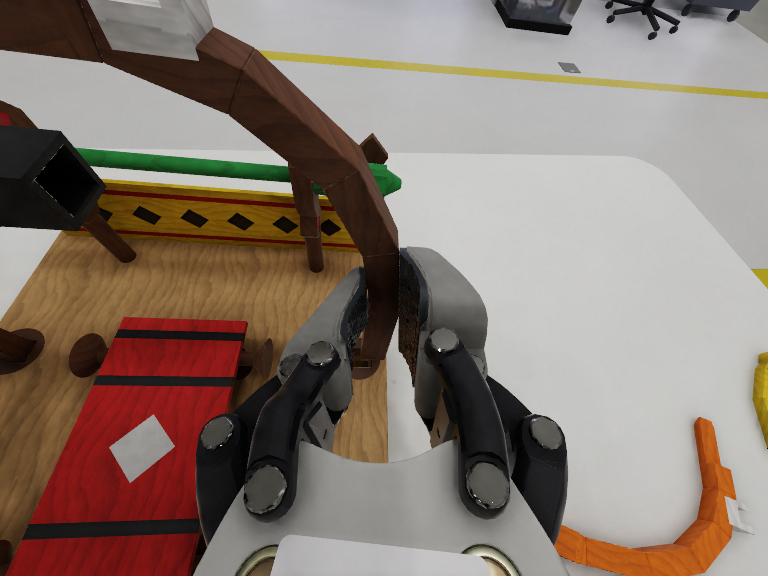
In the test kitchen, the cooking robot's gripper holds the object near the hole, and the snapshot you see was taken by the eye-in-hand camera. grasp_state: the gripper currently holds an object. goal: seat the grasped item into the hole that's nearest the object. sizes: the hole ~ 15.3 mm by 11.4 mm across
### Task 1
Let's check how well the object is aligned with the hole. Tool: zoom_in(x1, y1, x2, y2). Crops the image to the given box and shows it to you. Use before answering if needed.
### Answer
zoom_in(300, 270, 400, 370)
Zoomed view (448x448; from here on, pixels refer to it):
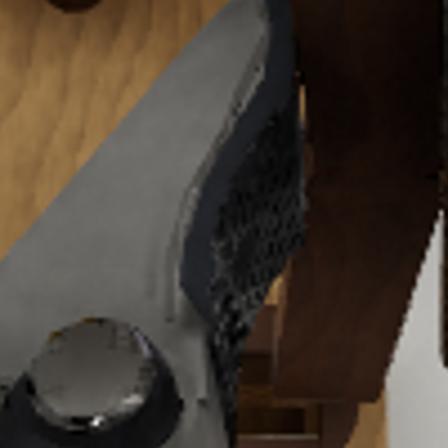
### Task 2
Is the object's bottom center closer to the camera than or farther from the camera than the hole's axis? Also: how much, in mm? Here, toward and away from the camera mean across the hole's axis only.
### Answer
3 mm farther
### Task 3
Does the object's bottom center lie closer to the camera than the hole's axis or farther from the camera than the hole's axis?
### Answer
farther
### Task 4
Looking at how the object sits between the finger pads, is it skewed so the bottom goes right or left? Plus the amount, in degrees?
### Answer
8 deg left
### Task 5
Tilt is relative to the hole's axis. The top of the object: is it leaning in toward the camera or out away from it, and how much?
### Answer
Out away from the camera, 4 degrees
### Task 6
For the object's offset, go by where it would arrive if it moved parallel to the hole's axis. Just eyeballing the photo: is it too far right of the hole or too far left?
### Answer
It's too far right.
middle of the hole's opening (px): (265, 394)
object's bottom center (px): (323, 373)
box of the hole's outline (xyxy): [208, 353, 319, 436]
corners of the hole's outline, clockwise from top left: (212, 353), (319, 356), (318, 436), (208, 433)
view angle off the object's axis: 23 deg
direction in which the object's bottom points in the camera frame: [-0.12, 0.56, 0.82]
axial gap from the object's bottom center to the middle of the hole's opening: 7 mm
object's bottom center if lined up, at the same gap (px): (267, 379)
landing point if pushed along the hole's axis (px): (319, 388)
